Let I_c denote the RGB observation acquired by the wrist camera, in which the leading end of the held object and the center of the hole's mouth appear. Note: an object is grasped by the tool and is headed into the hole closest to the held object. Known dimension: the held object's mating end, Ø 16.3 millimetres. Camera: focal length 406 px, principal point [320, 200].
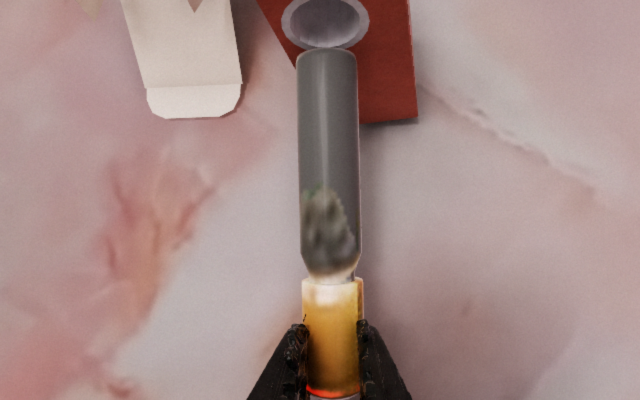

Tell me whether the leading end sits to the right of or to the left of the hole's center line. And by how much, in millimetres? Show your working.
Leading end at [326, 58], hole at [325, 24]
Gap along the axis ≈ 3.7 mm
Pushed straight in, it lands at [326, 46]
Its miss has a component of 0.8 px to the right
Scale that way ≈ 3.86 px/mm
Offset = 0.8 / 3.86 = 0.2 mm
Answer: right, 0.2 mm

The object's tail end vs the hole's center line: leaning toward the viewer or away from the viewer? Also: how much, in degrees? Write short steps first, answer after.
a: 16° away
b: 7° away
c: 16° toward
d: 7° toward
If it were straight, the object would be seen about 54° from end-on
It's seen about 70° from end-on
Its tail end leans 70 - 54 = 16° away from the viewer, so its leading end points toward the viewer
Answer: a

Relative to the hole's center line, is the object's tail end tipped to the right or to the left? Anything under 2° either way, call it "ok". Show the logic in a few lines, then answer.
Leading end at [326, 58]
50 mm back along its center line: [330, 246]
If it were straight, that would be at [326, 244]
The difference has a component of 3.9 px to the right
At about 4.02 px/mm, that's 3.9 / 4.02 = 1.0 mm
Its tail end leans asin(1.0 / 50) = 1° that way, so its leading end points to the left
Answer: ok

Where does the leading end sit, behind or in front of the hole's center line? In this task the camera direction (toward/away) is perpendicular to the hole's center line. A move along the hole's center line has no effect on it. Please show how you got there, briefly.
Leading end at [326, 58], hole at [325, 24]
Gap along the axis ≈ 3.7 mm
Pushed straight in, it lands at [326, 46]
Its miss has a component of 21.8 px away from the viewer
Scale that way ≈ 2.59 px/mm
Offset = 21.8 / 2.59 = 8.4 mm
Answer: behind
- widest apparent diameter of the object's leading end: 61 px
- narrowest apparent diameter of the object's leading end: 22 px
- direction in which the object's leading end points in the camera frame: [-0.02, -1.00, 0.01]
